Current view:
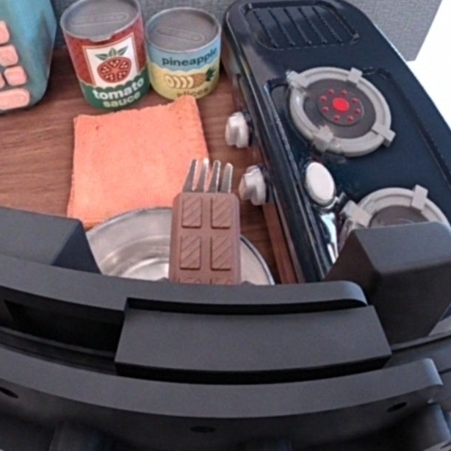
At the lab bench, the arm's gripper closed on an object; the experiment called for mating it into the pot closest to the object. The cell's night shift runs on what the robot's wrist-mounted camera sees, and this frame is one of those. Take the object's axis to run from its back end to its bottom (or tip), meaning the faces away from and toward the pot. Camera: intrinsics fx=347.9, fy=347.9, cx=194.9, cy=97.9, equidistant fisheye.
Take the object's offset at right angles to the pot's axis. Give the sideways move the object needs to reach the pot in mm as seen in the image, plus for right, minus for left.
-22.7 mm
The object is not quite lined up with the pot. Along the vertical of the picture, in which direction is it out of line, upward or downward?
Upward
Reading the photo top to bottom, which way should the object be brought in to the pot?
Toward the bottom
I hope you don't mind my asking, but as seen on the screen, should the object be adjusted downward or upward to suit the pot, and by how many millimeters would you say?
Downward, 23.4 mm
